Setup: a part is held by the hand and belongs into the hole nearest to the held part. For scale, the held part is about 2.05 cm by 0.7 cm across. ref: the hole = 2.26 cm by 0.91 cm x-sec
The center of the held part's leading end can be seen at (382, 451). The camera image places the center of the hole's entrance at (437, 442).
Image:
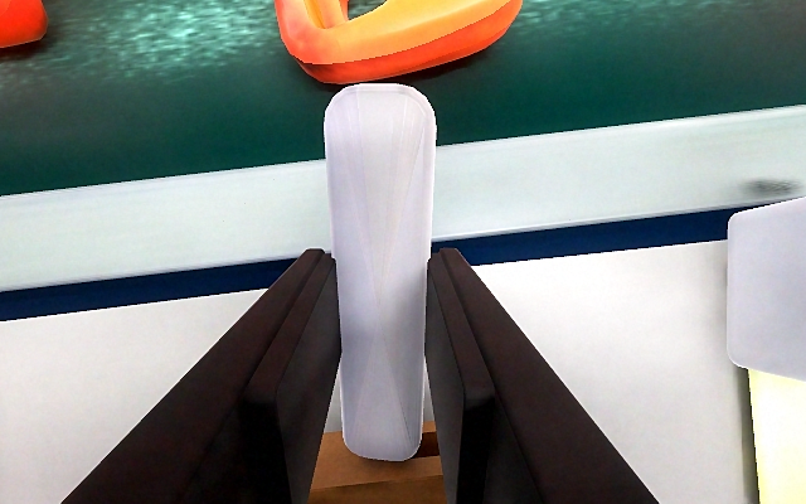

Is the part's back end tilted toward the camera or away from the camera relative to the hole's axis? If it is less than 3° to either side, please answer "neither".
Toward
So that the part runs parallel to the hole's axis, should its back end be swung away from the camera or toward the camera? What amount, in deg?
12° away
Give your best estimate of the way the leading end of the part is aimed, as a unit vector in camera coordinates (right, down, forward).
[-0.01, 0.94, 0.34]
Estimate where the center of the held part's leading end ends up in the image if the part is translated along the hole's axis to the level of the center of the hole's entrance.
(383, 455)
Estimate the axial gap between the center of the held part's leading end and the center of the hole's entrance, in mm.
1.1
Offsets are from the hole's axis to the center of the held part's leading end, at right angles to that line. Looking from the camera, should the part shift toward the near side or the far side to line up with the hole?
Far side
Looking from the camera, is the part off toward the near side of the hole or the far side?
Near side
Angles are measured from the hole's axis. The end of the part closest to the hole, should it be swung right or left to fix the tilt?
It should be swung right.
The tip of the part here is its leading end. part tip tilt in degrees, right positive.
-7
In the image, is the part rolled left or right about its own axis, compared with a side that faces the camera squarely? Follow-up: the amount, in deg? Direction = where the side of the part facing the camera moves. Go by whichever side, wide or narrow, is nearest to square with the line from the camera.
10° left
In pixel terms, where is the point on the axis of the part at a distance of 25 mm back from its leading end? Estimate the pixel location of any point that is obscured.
(381, 375)
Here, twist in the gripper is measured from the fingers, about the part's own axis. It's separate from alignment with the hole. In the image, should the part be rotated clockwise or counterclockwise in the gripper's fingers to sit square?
counterclockwise
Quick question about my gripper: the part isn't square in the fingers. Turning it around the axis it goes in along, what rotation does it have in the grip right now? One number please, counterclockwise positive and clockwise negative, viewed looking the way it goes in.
-8°
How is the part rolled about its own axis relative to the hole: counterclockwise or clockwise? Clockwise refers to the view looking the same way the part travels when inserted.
Clockwise
